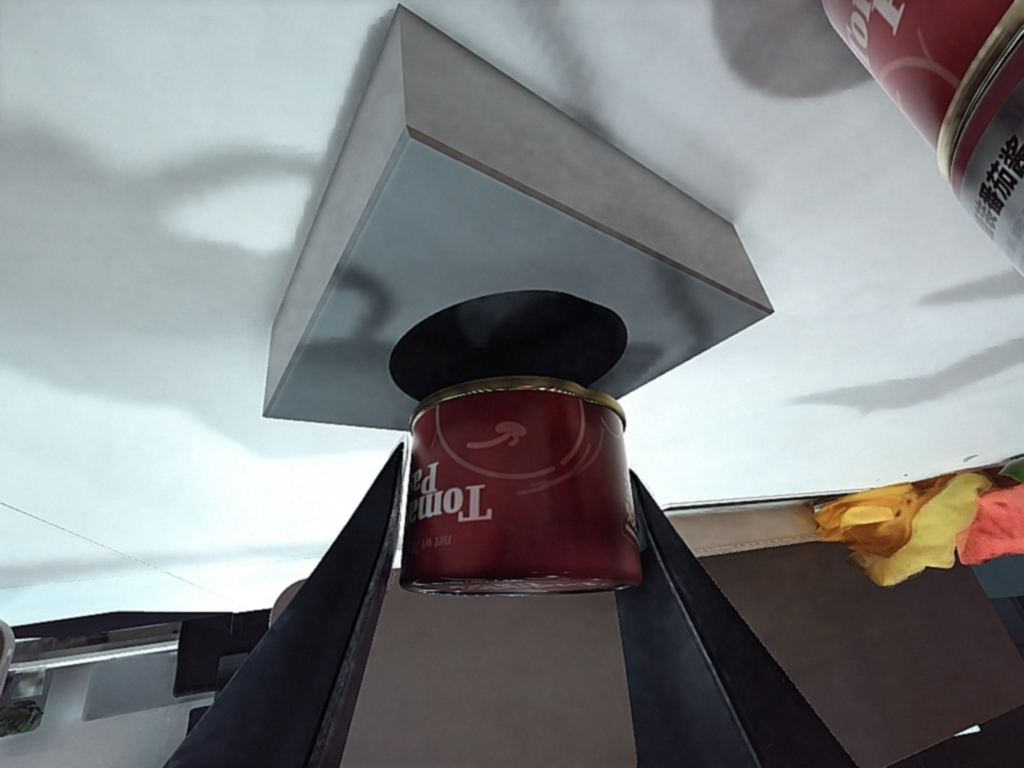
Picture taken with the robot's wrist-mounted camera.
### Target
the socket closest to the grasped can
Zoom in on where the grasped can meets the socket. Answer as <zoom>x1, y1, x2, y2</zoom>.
<zoom>260, 100, 790, 630</zoom>
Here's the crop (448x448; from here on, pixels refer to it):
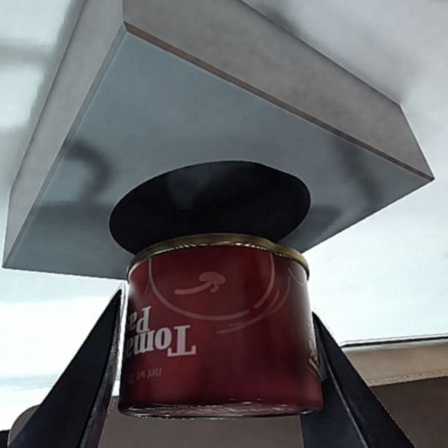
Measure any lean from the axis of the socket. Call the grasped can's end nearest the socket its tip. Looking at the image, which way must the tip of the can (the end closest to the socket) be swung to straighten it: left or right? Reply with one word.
left
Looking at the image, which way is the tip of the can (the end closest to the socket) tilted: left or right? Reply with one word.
right
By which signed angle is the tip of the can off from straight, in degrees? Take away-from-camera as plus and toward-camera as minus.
+2°
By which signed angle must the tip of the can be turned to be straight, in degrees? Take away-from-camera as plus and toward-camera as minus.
-2°
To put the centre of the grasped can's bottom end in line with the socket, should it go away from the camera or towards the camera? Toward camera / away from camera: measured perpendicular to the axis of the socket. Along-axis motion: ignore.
Towards
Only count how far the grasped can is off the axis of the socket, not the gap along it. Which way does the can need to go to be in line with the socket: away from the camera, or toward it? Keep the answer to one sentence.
It needs to go toward the camera.
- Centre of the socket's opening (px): [211, 223]
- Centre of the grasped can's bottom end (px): [217, 274]
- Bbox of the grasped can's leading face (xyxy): [127, 231, 307, 303]
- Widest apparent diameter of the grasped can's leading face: 181 px
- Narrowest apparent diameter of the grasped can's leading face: 71 px
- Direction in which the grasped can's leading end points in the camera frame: [-0.01, -0.88, 0.47]
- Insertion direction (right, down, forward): [-0.14, -0.89, 0.44]
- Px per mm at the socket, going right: 3.6
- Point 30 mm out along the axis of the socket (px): [228, 330]
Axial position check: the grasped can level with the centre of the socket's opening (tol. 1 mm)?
No
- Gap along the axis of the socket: 9.2 mm
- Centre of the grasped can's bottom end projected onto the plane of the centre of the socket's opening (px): [213, 247]
